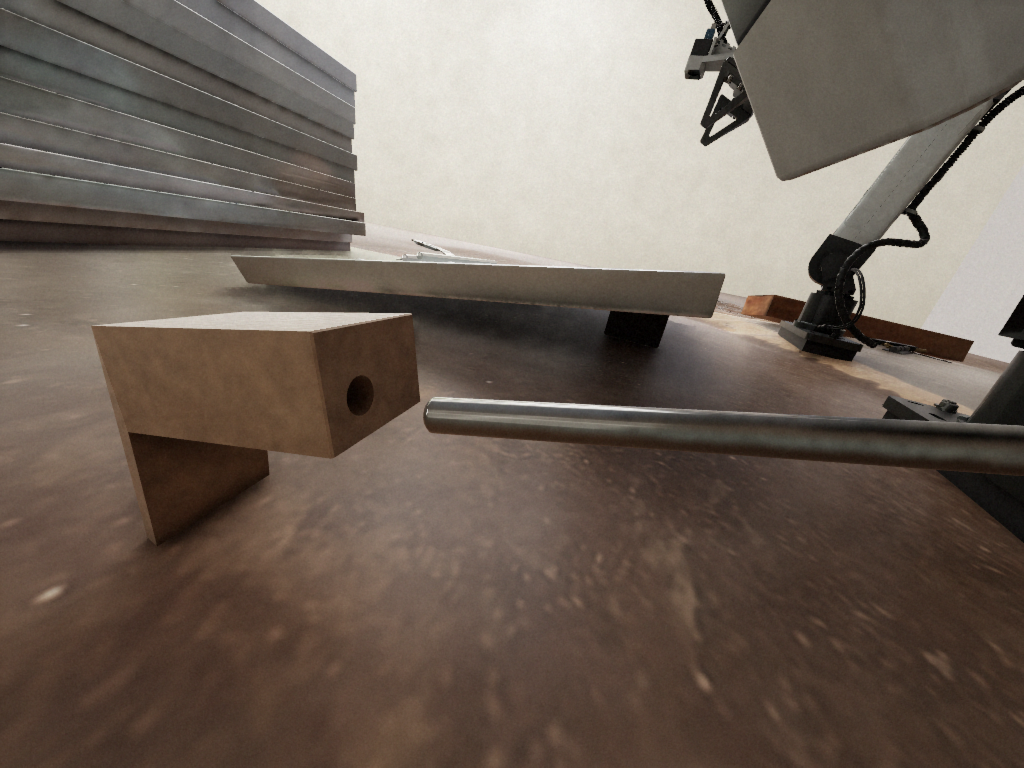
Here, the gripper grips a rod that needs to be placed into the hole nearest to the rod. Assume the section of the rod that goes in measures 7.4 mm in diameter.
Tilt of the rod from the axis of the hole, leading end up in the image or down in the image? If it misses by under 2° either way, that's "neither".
neither

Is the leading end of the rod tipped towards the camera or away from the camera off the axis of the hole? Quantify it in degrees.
2° towards
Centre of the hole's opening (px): [360, 395]
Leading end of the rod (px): [429, 414]
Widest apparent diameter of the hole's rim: 41 px
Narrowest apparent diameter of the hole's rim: 27 px
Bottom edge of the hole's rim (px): [358, 416]
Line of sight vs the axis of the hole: 53°
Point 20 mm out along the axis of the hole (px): [446, 402]
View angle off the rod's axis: 65°
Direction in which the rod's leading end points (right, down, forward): [-0.98, -0.04, 0.21]
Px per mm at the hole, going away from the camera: 3.0
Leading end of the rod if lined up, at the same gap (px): [430, 400]
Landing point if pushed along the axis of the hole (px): [359, 408]
